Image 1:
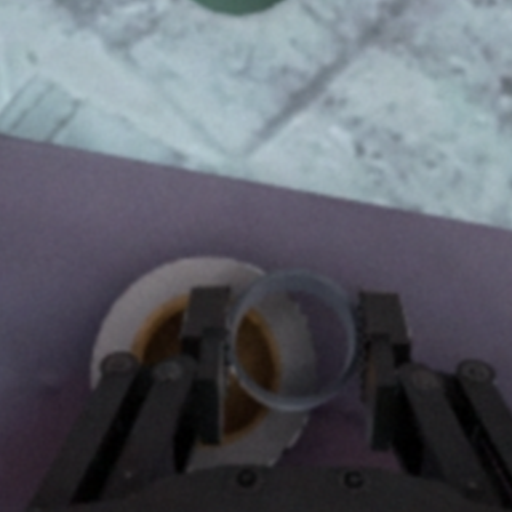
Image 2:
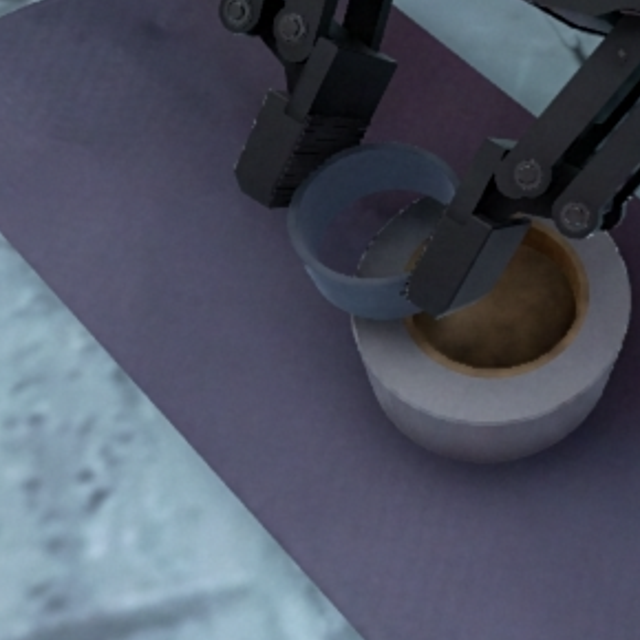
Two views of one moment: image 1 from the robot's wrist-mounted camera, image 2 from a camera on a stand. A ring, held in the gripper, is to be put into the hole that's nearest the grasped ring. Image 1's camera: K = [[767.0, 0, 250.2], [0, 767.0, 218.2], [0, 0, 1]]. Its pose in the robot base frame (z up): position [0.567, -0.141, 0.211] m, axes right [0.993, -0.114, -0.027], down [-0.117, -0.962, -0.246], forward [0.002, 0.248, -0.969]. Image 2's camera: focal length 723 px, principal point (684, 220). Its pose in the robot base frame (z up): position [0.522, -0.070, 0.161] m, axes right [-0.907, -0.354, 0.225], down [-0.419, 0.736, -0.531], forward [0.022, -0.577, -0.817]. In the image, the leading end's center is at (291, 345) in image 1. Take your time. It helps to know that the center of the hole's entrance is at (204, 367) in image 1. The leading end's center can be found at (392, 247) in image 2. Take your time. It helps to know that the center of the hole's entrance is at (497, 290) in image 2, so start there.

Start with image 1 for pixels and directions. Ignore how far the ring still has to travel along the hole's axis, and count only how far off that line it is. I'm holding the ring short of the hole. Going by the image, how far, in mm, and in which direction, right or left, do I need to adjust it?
20.5 mm, left

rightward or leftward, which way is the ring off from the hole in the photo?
rightward

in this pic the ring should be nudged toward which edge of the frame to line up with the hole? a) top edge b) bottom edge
b
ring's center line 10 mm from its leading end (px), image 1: (293, 338)
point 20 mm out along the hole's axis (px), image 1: (195, 362)
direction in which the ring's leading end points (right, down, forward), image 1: [0.01, 0.31, 0.95]
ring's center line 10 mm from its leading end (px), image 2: (383, 222)
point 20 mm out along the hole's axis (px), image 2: (498, 238)
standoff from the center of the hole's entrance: 0.0031 m
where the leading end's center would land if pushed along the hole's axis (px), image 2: (394, 255)
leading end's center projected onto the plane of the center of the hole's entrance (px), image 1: (291, 346)

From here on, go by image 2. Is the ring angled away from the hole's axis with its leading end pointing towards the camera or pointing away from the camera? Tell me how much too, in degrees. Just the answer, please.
3° away

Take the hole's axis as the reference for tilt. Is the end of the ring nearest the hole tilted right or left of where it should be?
right

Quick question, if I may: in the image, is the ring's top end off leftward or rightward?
It is off 3° leftward.
